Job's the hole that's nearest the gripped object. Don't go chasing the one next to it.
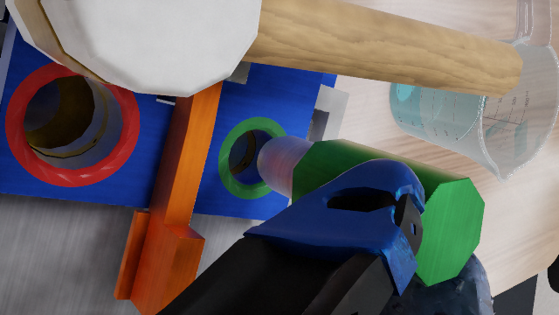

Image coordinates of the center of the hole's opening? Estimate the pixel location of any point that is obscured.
(255, 158)
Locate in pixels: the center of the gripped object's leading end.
(277, 160)
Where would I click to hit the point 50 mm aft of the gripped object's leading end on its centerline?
(399, 211)
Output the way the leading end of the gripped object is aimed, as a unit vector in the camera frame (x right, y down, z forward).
[-0.55, -0.23, 0.80]
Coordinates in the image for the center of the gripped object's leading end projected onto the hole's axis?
(277, 168)
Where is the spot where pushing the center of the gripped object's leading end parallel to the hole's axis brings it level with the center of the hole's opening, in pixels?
(255, 151)
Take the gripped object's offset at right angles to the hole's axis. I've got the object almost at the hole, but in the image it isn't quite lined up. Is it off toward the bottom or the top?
top
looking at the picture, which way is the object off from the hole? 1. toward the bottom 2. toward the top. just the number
2
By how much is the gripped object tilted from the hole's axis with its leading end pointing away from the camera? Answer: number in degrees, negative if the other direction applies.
1
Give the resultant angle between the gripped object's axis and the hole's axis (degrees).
1 deg
